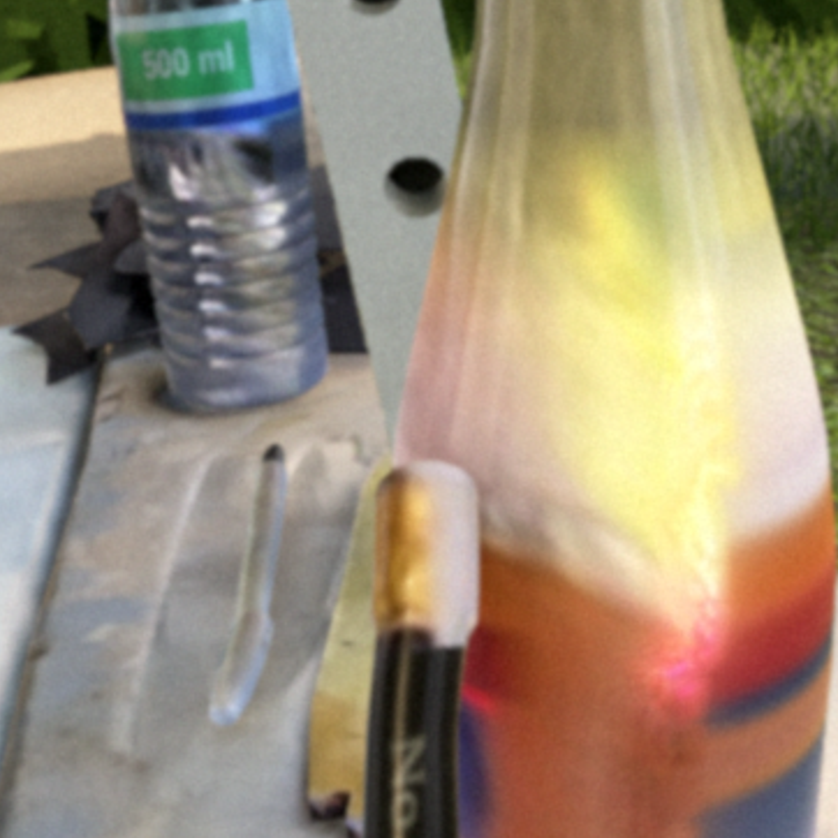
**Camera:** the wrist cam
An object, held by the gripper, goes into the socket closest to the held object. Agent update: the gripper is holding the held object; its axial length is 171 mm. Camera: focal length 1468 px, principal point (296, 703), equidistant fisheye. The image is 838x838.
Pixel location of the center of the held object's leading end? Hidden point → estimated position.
(425, 488)

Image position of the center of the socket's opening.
(416, 187)

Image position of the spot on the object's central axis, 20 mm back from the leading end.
(429, 633)

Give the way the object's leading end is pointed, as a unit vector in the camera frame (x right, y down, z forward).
[0.03, -0.87, 0.50]

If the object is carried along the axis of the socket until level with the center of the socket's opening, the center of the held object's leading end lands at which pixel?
(415, 188)

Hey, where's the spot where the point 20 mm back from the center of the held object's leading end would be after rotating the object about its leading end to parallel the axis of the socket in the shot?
(427, 567)

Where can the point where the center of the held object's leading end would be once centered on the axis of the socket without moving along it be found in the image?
(427, 485)

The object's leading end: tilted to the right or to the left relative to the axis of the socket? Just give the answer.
left

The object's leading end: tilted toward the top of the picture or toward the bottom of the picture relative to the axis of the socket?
up

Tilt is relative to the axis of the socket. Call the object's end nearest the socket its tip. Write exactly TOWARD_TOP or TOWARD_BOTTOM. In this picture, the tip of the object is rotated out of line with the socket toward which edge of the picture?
TOWARD_TOP

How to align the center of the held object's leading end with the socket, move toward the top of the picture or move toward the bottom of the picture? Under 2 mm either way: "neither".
neither

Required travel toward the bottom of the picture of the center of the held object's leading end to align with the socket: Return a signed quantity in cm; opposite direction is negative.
-0.03

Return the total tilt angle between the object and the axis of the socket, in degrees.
28 deg
